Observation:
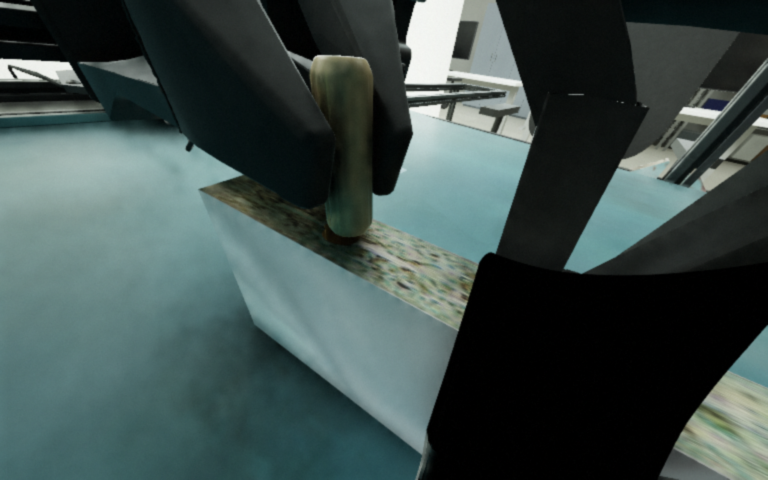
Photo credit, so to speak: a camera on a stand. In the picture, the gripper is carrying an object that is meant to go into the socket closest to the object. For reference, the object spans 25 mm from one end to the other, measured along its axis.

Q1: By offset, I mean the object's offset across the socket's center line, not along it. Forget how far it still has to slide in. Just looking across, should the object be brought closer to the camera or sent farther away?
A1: farther away

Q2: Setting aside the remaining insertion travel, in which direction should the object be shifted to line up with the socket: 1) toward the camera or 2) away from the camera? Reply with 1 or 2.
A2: 2

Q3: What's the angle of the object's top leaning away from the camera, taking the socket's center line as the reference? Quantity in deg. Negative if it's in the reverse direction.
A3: 5

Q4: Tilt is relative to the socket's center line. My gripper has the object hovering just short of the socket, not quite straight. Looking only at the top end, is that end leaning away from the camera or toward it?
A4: Away from the camera.

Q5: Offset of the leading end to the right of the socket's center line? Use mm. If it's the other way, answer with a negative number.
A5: 1.5

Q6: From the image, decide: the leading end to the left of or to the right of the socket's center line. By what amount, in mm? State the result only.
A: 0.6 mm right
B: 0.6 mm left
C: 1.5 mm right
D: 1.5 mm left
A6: C

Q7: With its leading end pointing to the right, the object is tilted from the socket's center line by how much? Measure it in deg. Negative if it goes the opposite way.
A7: 3

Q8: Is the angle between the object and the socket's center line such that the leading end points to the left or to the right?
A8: Right

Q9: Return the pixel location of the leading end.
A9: [350, 229]

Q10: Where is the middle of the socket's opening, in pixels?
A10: [342, 231]

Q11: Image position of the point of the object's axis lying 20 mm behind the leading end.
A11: [343, 101]

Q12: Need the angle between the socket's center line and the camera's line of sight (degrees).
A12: 53°

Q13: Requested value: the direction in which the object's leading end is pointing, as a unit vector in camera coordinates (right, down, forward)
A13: [-0.03, 0.83, 0.56]

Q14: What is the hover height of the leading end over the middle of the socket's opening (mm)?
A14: 2.7 mm

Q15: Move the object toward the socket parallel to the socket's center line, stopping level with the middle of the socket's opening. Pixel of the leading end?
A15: [350, 240]
